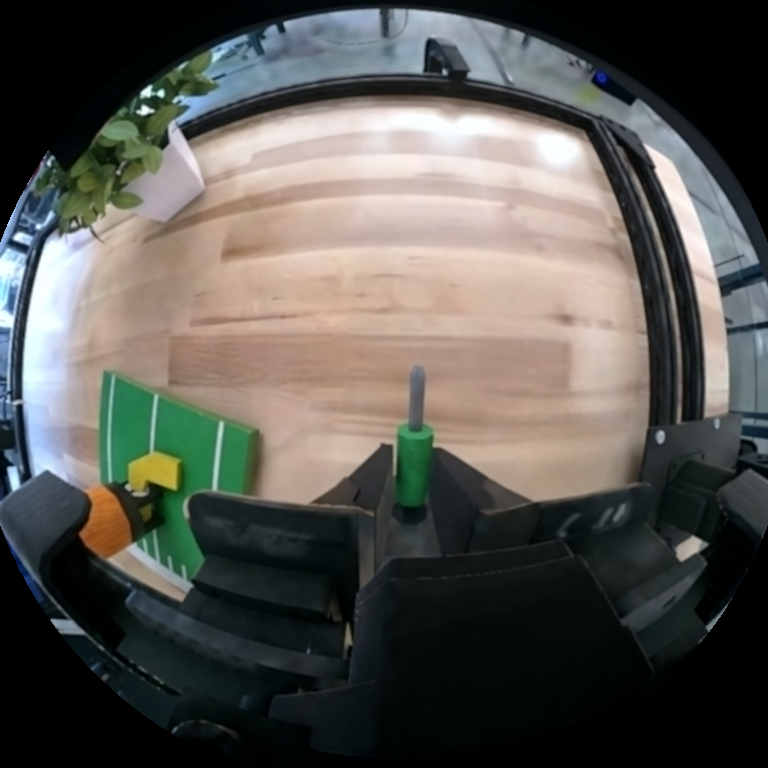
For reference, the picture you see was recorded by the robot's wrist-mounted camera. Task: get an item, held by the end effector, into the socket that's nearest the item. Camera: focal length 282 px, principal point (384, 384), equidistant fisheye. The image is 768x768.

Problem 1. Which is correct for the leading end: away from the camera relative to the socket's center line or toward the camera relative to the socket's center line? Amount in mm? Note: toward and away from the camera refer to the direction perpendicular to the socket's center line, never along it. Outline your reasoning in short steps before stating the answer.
Leading end at (411, 496), socket at (410, 511)
Gap along the axis ≈ 6.4 mm
Pushed straight in, it lands at (410, 506)
Its miss has a component of 4.9 px away from the camera
Scale that way ≈ 1.78 px/mm
Offset = 4.9 / 1.78 = 2.8 mm
So: Away, 2.8 mm
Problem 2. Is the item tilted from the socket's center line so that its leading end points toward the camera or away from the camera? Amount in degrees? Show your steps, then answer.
If it were straight, the item would be seen about 43° from end-on
It's seen about 50° from end-on
Its tail end leans 50 - 43 = 7° away from the camera, so its leading end points toward the camera
So: Toward, 7°
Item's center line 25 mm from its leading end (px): (414, 443)
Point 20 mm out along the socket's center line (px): (412, 477)
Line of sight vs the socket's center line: 40°
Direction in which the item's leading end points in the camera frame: [-0.01, 0.95, 0.30]
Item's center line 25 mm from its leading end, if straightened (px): (413, 448)
